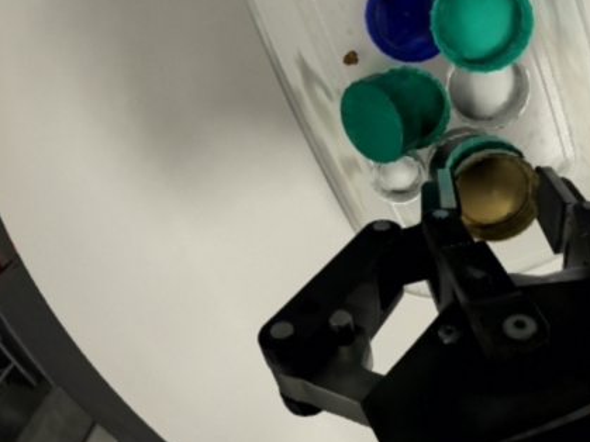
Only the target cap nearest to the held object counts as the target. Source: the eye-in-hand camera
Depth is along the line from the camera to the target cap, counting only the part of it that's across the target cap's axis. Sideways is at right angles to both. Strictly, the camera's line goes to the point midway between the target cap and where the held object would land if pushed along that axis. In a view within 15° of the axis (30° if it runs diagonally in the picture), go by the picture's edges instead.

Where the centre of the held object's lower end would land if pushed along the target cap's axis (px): (488, 182)

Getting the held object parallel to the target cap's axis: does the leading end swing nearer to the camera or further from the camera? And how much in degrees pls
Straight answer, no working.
7° nearer
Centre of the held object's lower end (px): (492, 191)
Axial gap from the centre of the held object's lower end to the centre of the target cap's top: 8.3 mm
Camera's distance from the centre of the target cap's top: 17.8 cm
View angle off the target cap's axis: 28°
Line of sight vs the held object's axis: 22°
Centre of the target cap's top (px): (488, 182)
